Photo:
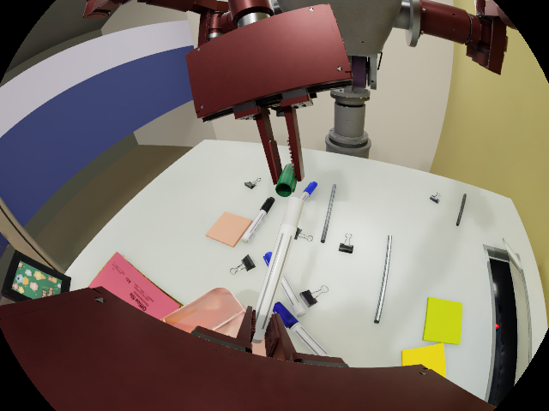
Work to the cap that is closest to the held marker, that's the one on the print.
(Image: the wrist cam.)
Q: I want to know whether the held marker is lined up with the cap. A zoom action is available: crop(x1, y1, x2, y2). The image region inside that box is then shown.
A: crop(250, 150, 350, 250)
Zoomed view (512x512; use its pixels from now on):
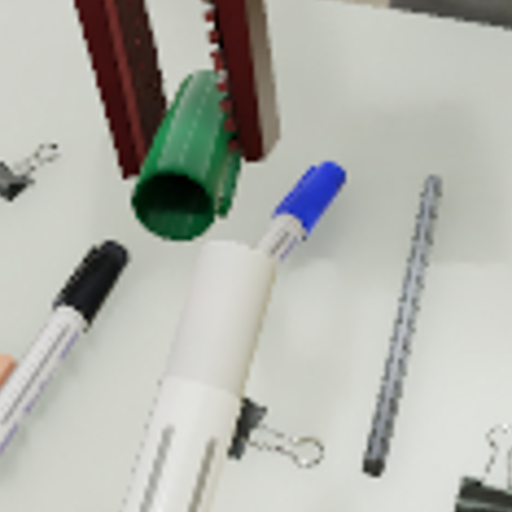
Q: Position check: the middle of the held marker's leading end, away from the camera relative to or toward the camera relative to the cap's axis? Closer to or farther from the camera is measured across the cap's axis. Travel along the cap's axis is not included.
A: Toward
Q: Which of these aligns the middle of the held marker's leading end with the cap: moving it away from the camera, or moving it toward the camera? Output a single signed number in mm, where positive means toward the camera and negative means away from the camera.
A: -5.8
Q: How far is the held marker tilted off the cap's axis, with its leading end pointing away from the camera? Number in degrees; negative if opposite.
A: -34.1
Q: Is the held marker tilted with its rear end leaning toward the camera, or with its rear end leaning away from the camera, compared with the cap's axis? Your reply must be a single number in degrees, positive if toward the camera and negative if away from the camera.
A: -34.1
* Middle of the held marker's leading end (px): [239, 255]
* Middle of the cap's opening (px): [173, 206]
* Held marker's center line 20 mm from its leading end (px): [207, 368]
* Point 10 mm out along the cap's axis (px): [163, 237]
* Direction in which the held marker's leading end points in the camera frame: [0.29, -0.92, 0.28]
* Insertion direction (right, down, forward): [0.21, -0.60, 0.77]
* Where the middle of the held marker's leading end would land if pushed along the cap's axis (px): [251, 199]
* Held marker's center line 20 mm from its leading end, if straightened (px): [222, 332]
